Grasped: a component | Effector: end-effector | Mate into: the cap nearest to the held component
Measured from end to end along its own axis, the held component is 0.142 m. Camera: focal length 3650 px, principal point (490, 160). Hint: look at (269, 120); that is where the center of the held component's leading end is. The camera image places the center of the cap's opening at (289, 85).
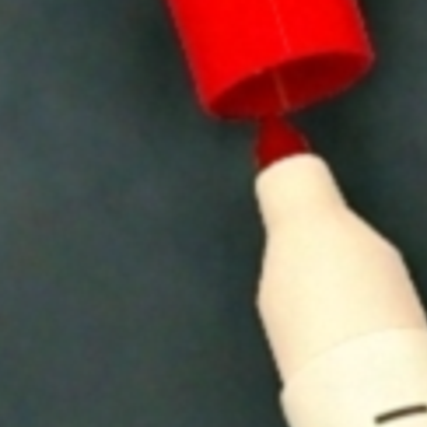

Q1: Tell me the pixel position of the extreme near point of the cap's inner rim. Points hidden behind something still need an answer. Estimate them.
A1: (282, 63)
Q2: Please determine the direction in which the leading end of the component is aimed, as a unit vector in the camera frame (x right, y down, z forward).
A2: [-0.33, -0.81, 0.48]
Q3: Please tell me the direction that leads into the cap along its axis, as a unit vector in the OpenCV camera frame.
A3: [-0.30, -0.92, 0.26]
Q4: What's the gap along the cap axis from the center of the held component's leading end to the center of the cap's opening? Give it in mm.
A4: 2.5 mm
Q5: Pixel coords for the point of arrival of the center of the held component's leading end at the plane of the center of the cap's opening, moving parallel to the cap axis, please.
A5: (261, 93)
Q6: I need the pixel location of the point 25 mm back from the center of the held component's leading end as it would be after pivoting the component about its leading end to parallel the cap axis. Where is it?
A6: (354, 389)
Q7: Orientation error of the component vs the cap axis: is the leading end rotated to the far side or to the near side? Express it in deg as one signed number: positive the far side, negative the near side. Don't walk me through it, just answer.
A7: 13.7
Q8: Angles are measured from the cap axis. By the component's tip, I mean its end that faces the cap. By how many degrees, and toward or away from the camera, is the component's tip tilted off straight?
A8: 13.7 degrees, away from the camera.
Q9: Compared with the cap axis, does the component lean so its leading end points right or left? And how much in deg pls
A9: Left, 2.5°
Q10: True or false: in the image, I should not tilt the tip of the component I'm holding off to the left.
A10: True
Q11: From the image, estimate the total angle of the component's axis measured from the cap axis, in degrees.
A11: 14.0°
